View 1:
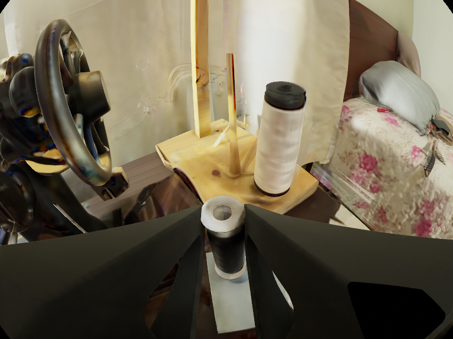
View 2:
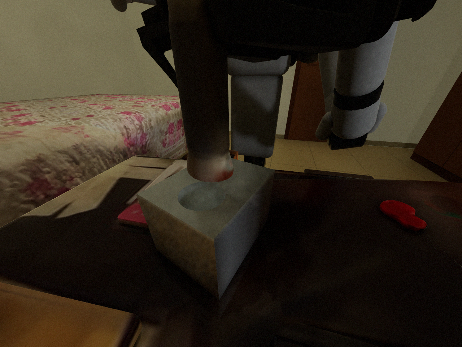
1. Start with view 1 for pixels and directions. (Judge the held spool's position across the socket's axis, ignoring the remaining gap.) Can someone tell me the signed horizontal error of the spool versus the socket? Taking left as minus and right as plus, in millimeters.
-5.0 mm
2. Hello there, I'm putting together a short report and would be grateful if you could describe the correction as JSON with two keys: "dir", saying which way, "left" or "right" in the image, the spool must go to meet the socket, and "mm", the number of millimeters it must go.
{"dir": "right", "mm": 5.0}
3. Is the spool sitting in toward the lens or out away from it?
in
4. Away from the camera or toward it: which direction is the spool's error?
Toward the camera.
